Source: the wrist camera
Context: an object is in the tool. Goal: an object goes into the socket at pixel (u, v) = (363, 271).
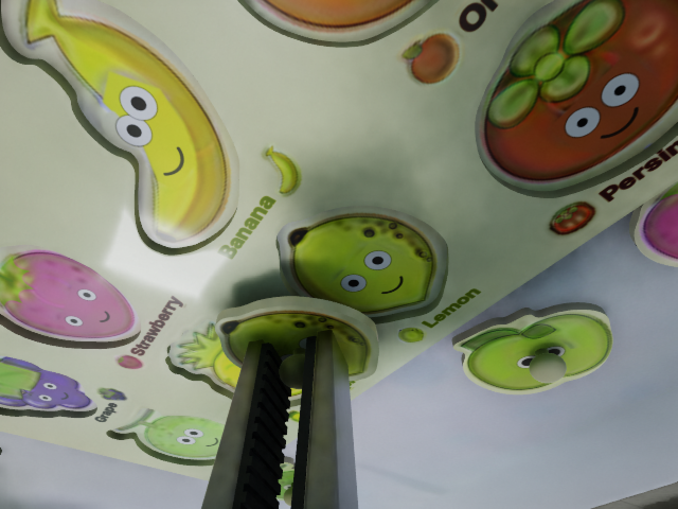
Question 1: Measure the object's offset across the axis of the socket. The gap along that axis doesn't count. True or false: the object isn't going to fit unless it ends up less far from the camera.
True

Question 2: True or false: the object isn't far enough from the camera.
False

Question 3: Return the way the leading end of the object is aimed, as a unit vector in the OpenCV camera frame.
[0.00, -0.75, 0.66]

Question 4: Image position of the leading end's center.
(301,342)

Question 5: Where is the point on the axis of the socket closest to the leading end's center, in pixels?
(365,295)

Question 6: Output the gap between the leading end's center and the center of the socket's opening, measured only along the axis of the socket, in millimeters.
10

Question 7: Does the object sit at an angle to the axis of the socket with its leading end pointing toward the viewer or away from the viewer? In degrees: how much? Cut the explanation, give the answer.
4.9° toward

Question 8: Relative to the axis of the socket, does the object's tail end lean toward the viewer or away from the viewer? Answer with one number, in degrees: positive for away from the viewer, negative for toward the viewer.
4.9

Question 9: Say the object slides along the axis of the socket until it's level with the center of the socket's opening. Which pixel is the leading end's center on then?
(303,318)

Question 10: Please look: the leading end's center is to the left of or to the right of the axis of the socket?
Left

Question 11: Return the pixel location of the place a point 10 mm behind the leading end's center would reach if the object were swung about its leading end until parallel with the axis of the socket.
(299,369)
